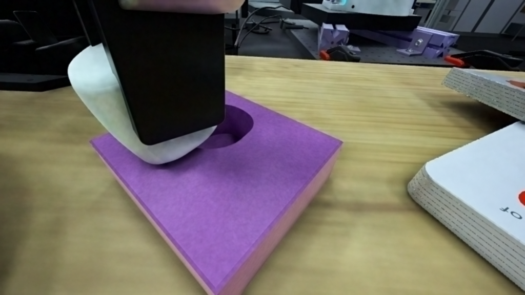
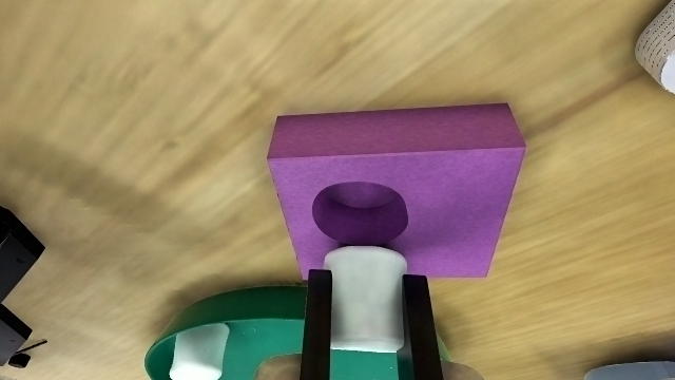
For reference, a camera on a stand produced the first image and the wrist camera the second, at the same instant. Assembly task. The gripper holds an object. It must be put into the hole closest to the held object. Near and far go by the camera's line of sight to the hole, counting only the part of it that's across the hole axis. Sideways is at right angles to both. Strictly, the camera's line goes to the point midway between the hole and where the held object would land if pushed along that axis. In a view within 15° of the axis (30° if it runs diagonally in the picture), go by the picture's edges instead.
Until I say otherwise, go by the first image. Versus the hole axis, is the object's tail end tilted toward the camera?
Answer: yes

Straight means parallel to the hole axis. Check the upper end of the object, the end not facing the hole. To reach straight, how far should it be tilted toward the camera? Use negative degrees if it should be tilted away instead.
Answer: -7°

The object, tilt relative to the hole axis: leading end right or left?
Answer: right

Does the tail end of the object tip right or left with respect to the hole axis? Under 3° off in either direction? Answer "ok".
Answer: left

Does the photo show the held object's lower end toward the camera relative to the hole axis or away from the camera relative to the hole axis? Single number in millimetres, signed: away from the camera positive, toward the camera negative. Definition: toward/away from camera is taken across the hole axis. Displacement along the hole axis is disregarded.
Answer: -8.9

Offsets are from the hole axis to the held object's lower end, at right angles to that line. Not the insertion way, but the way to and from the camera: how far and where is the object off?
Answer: 8.9 mm too close to the camera

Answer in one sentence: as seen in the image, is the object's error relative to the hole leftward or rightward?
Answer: Its error is leftward.

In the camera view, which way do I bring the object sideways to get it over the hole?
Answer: To the right
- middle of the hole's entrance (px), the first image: (215, 123)
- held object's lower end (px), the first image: (181, 132)
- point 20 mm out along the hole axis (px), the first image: (208, 74)
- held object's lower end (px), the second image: (365, 256)
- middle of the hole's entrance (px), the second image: (359, 216)
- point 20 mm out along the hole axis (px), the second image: (358, 271)
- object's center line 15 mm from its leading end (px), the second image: (364, 301)
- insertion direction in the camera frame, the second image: [0.05, -0.72, 0.69]
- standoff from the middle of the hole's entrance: 4.2 mm
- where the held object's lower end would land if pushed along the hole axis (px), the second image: (365, 245)
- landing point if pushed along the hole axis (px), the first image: (183, 141)
